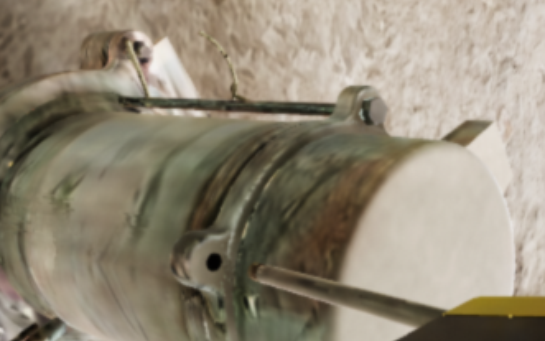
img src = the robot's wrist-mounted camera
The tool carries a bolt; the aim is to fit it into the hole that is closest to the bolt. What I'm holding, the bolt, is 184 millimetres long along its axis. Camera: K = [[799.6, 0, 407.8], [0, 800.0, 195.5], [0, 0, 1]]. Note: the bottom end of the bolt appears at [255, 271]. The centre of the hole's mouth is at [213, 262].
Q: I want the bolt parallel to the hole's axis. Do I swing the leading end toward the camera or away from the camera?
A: toward
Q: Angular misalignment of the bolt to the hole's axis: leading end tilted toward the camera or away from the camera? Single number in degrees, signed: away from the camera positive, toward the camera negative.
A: +19
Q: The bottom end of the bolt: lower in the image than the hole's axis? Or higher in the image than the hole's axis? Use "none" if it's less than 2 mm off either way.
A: none
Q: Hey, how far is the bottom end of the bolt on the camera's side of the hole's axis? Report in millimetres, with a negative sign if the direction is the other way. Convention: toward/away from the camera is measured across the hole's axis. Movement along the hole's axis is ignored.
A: +2
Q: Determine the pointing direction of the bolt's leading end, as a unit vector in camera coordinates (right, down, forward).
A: [-0.53, -0.02, 0.85]
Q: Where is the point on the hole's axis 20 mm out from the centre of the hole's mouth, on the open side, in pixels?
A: [255, 271]
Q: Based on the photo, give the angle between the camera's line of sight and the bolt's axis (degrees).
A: 22 deg
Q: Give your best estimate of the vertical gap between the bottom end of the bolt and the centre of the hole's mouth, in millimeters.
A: 22 mm
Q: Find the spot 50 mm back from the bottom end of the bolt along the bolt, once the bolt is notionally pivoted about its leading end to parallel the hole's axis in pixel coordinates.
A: [381, 301]
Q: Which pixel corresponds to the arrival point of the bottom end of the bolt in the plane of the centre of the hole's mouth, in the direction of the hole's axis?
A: [209, 260]
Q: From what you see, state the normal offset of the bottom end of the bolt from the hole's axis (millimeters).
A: 2 mm
